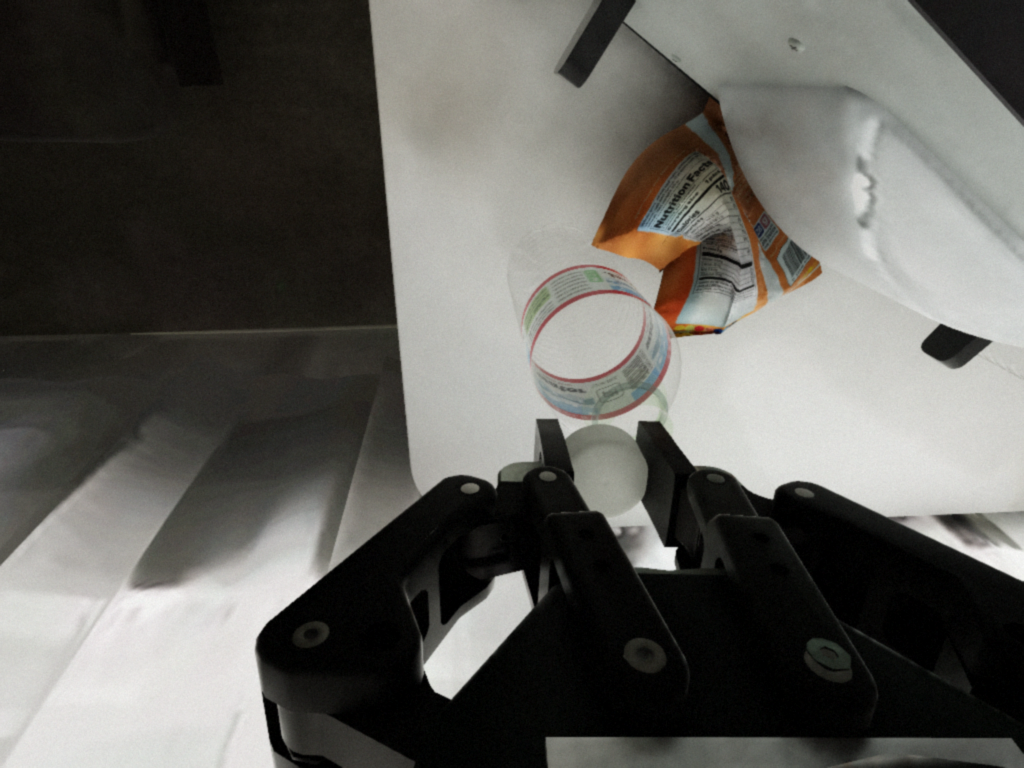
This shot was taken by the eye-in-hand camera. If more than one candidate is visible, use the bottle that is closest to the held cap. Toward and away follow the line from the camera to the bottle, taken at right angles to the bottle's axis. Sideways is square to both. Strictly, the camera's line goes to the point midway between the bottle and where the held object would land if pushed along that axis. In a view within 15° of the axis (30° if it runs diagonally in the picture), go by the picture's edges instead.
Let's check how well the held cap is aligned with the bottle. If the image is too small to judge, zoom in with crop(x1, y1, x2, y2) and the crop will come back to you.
crop(460, 290, 740, 570)
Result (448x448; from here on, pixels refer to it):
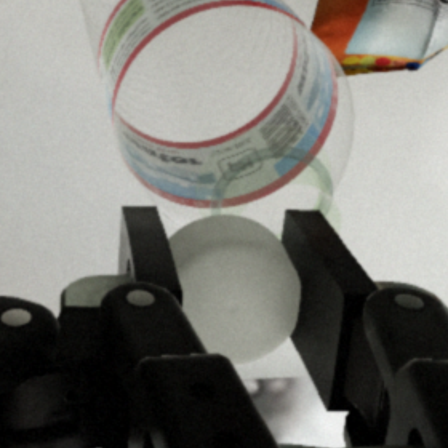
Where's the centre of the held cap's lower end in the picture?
(220, 278)
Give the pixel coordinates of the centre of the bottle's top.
(272, 203)
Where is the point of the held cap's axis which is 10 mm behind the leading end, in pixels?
(230, 304)
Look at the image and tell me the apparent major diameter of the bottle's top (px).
126 px
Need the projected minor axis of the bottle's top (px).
98 px
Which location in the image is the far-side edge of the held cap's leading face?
(245, 333)
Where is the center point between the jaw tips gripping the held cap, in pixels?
(215, 250)
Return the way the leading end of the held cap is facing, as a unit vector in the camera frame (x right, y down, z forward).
[-0.03, -0.33, 0.94]
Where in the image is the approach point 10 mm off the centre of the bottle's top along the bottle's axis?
(285, 228)
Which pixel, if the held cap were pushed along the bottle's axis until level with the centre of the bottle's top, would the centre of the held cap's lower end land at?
(192, 200)
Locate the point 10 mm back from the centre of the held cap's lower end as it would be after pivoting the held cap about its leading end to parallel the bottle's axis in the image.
(232, 312)
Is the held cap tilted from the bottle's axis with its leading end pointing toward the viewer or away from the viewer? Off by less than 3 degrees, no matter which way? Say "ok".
away
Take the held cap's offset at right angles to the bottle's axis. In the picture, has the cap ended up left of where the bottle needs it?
Yes
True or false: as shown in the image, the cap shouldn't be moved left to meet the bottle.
True
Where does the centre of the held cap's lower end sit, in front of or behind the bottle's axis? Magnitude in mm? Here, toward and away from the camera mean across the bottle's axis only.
in front, 9.3 mm
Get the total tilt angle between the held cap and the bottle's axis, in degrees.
11 degrees
